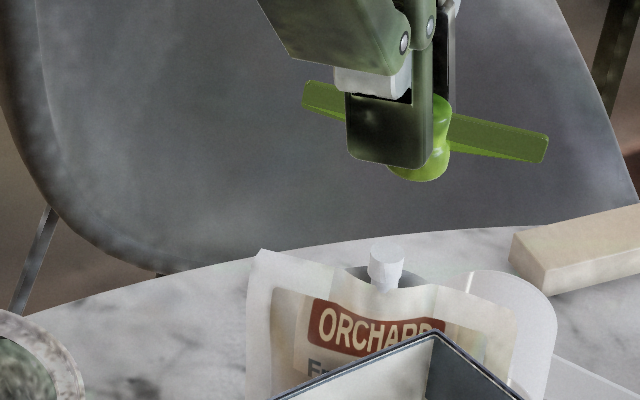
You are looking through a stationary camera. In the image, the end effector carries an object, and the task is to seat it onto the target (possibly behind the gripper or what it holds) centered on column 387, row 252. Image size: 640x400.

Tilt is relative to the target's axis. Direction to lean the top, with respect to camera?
Away from the camera.
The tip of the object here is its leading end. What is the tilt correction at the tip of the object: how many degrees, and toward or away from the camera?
2.6° toward the camera
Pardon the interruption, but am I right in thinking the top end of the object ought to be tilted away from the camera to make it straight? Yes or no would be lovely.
Yes
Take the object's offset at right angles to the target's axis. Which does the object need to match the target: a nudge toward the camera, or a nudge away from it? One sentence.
It needs a nudge away from the camera.
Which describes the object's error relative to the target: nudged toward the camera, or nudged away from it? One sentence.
It's nudged toward the camera.
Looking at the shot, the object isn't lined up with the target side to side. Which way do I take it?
Left
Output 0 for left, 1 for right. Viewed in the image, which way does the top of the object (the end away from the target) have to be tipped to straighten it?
0
